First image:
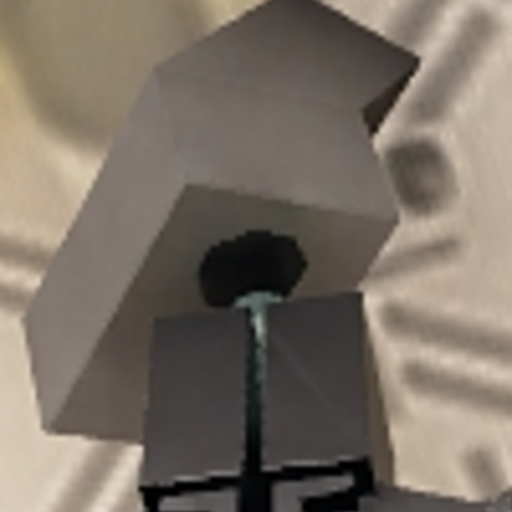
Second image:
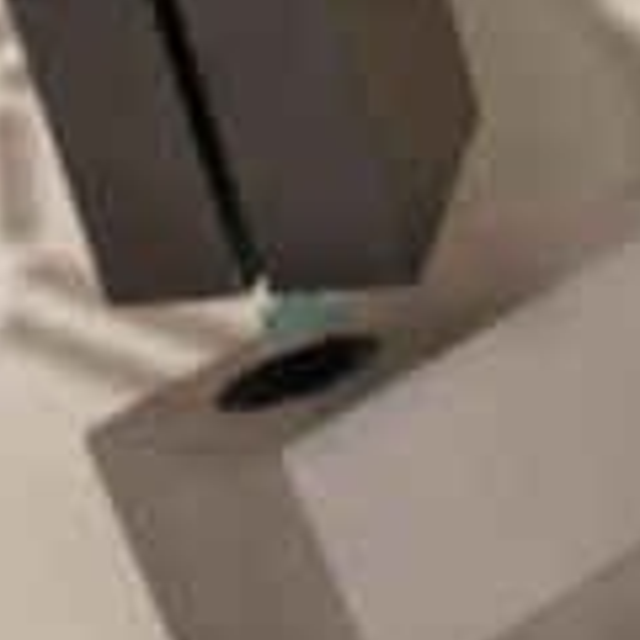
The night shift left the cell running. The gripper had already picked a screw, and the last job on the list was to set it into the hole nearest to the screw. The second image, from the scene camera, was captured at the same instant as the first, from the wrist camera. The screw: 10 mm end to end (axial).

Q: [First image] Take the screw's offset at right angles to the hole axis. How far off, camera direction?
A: 3.1 mm too far from the camera.

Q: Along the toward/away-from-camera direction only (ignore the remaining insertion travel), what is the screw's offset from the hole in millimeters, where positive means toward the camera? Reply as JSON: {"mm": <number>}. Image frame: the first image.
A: {"mm": -3.1}
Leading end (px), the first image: [257, 306]
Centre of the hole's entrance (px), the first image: [250, 272]
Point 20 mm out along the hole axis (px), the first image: [308, 466]
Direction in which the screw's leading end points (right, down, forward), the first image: [-0.10, -0.74, 0.67]
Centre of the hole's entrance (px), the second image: [297, 371]
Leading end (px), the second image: [309, 332]
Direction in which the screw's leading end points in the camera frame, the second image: [0.27, 0.96, 0.05]
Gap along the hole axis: 1.0 mm
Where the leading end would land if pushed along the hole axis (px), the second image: [317, 349]
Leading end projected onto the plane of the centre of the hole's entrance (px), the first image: [255, 296]
